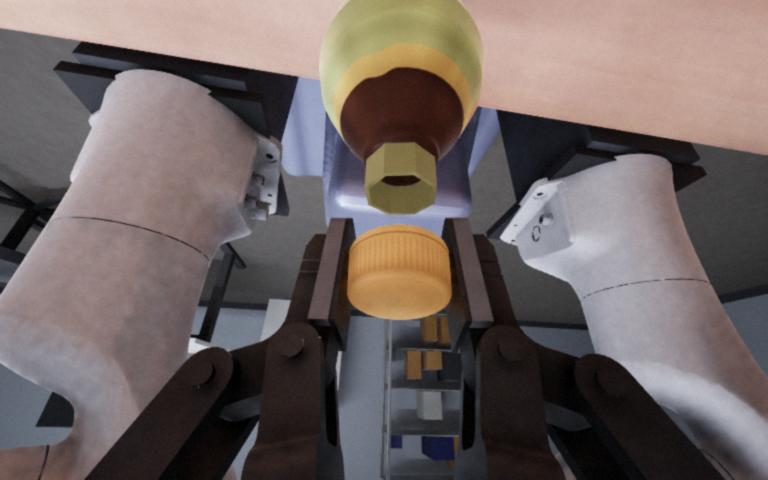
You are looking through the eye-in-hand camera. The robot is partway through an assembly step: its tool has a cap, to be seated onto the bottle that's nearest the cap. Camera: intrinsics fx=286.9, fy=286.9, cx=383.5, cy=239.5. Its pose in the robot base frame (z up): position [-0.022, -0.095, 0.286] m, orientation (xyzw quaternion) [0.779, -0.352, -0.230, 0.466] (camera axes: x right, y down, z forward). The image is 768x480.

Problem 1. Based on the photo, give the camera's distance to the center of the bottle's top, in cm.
10.3 cm

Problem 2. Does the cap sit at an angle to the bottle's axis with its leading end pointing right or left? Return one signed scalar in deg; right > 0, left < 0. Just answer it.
0

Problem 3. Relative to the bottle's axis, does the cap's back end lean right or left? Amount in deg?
0°

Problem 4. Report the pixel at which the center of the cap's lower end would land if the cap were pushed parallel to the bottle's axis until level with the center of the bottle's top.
(399, 199)

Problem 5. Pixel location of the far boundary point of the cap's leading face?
(398, 279)

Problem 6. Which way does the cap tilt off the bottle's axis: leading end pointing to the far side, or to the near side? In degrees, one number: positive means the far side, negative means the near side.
11

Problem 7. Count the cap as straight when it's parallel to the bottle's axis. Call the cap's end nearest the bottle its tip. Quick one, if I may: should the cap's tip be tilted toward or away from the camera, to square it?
Toward

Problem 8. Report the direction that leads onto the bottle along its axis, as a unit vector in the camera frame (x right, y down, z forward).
[0.03, -0.89, 0.46]

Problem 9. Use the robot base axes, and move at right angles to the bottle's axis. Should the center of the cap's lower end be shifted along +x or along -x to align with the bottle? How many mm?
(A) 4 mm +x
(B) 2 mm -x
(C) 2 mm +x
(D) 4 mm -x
C

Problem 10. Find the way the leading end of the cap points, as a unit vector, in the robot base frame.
[-0.14, -0.12, -0.98]

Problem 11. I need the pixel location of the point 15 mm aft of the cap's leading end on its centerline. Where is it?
(398, 296)

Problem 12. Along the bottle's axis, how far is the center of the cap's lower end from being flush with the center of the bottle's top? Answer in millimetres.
22 mm

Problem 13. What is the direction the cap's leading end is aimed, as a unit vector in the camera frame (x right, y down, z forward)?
[0.03, -0.79, 0.62]

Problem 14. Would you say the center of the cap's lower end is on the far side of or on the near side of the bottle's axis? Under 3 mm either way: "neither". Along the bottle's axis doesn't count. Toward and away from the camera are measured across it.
neither

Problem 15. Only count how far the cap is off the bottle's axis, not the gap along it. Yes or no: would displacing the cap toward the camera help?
Yes

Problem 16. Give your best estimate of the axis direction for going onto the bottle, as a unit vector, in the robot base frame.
[0.00, 0.00, -1.00]

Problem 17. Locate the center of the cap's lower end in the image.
(398, 254)
